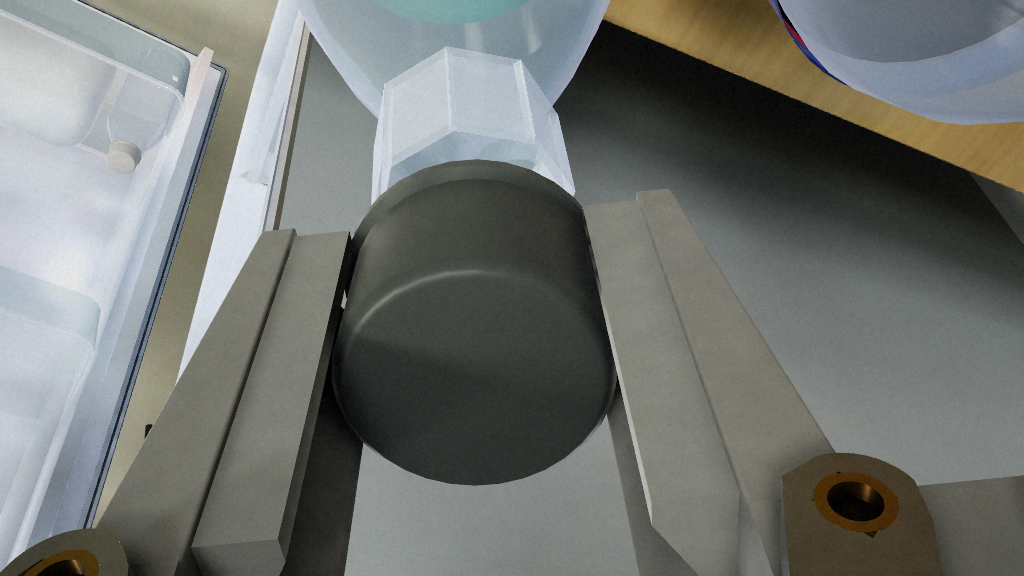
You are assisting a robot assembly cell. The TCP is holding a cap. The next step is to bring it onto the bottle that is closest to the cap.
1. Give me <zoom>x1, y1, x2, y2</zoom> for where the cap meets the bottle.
<zoom>200, 10, 690, 500</zoom>
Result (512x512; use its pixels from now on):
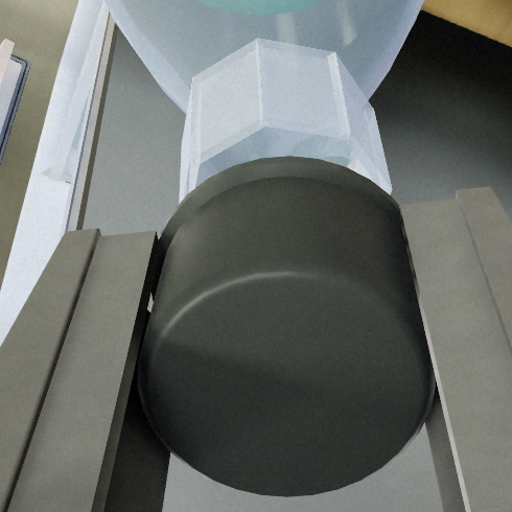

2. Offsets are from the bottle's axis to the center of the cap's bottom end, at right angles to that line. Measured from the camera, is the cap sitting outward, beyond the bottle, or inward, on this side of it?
Outward

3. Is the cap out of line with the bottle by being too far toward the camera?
No

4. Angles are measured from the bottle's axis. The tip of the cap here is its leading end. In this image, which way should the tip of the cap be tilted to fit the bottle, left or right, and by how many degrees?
Left, 3 degrees

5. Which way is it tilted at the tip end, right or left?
right

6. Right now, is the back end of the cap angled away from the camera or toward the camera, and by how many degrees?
Toward the camera, 12 degrees

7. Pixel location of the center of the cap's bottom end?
[289, 282]

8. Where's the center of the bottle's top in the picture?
[285, 208]

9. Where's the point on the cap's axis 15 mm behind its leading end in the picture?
[288, 343]

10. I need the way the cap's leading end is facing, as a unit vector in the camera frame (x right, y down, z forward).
[-0.02, -0.51, 0.86]

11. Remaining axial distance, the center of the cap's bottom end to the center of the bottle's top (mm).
11.4 mm

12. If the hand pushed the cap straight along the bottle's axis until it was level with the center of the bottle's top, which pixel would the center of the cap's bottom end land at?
[286, 231]
